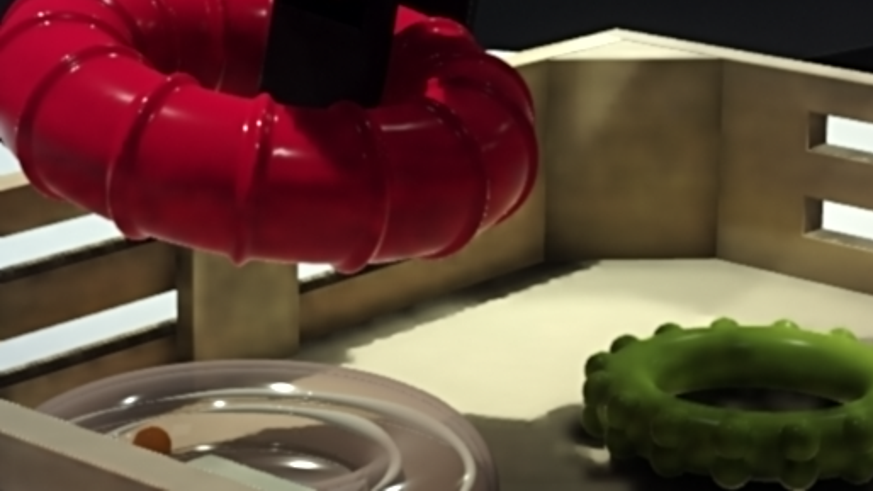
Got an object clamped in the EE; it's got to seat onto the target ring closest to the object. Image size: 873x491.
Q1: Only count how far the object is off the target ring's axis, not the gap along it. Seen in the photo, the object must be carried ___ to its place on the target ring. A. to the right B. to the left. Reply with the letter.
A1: B
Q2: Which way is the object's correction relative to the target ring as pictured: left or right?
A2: Left
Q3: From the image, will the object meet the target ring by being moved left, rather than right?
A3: Yes
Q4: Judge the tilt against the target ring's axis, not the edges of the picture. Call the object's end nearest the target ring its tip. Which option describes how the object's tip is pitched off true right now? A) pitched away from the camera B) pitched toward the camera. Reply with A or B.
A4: A
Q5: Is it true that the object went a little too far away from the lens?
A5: Yes
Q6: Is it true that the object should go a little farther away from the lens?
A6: No
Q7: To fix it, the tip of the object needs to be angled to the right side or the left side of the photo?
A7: It needs to be angled to the right side.
